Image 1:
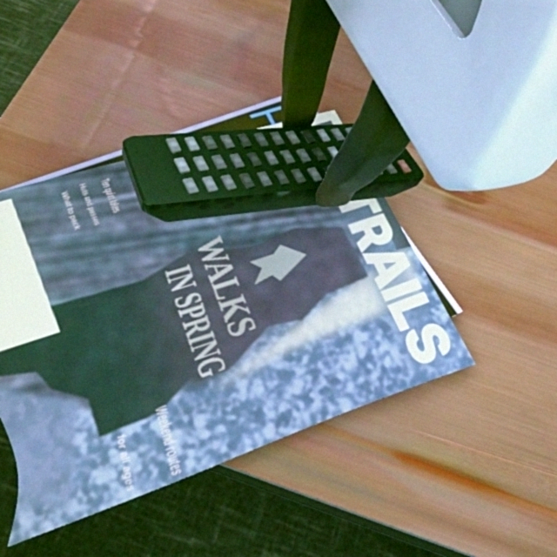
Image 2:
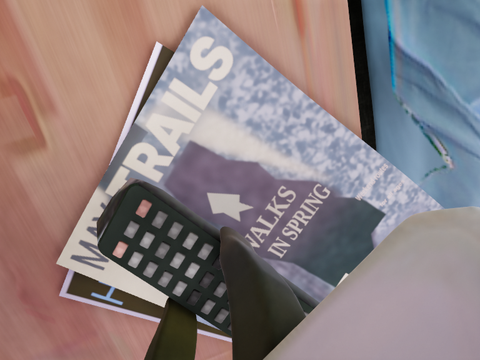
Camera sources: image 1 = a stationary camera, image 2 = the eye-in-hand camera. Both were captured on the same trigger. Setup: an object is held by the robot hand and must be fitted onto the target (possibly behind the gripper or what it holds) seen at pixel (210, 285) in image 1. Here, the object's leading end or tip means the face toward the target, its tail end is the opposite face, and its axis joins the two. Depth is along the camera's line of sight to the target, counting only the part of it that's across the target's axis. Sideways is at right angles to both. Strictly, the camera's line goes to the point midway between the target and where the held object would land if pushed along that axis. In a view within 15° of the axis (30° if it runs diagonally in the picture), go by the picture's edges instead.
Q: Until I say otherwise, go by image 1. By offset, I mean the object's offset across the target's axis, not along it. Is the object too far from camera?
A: Yes
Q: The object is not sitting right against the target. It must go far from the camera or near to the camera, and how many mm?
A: Near to the camera, by 38.7 mm.
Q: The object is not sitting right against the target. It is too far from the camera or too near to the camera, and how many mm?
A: Too far from the camera, by 38.7 mm.
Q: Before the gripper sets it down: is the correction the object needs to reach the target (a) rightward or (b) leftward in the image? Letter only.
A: b
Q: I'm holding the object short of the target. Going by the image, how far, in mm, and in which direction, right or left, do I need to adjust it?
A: 33.2 mm, left
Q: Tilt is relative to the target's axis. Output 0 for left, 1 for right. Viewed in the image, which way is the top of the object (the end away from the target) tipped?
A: 1
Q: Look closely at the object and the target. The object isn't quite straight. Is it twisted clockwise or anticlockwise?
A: clockwise
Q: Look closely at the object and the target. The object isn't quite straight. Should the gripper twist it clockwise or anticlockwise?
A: anticlockwise
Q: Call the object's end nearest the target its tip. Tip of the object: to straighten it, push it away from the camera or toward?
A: Away
